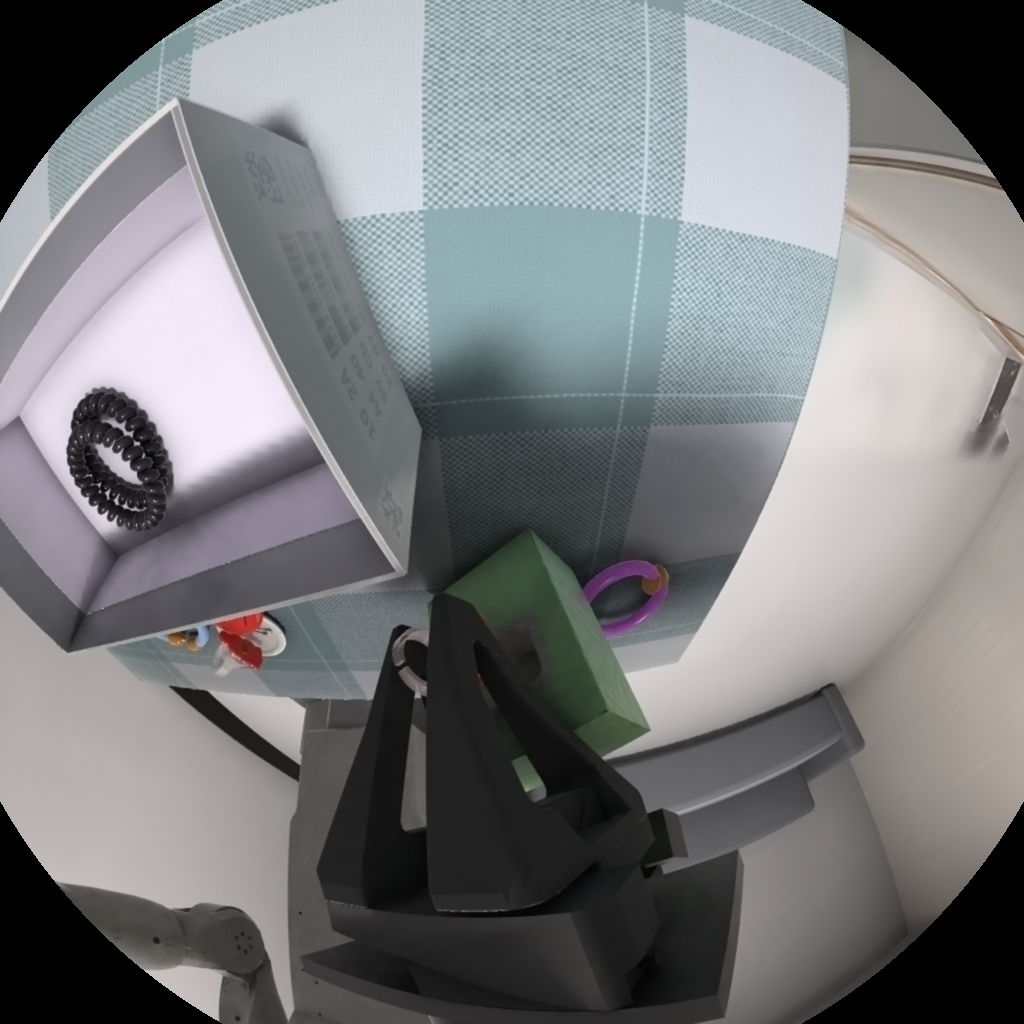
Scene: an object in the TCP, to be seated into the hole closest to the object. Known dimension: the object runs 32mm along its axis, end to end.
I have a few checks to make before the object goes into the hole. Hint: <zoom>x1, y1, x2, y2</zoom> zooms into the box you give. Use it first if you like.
<zoom>280, 520, 540, 780</zoom>
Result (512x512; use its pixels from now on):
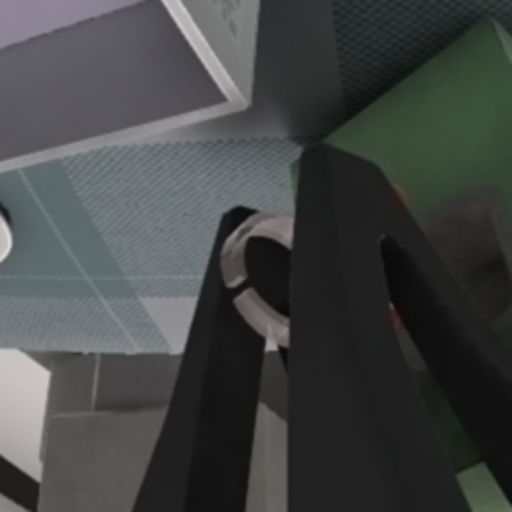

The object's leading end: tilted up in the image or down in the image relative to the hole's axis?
Up

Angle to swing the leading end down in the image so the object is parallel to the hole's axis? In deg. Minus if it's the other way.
26

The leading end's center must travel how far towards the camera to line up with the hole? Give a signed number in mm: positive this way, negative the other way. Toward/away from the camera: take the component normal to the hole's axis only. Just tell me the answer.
1.8

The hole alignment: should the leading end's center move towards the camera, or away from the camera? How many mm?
Towards, 1.8 mm

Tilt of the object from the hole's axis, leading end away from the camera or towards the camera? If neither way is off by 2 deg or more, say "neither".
Away

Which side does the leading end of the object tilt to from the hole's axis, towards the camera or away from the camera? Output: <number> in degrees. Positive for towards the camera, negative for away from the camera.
-16
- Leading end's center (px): (386, 256)
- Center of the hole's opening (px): (441, 284)
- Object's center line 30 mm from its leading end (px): (247, 285)
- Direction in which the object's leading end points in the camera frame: [0.55, 0.13, 0.83]
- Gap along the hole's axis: 12.6 mm
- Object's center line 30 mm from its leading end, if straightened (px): (248, 176)
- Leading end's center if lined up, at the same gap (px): (393, 258)
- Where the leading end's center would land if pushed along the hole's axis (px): (433, 282)
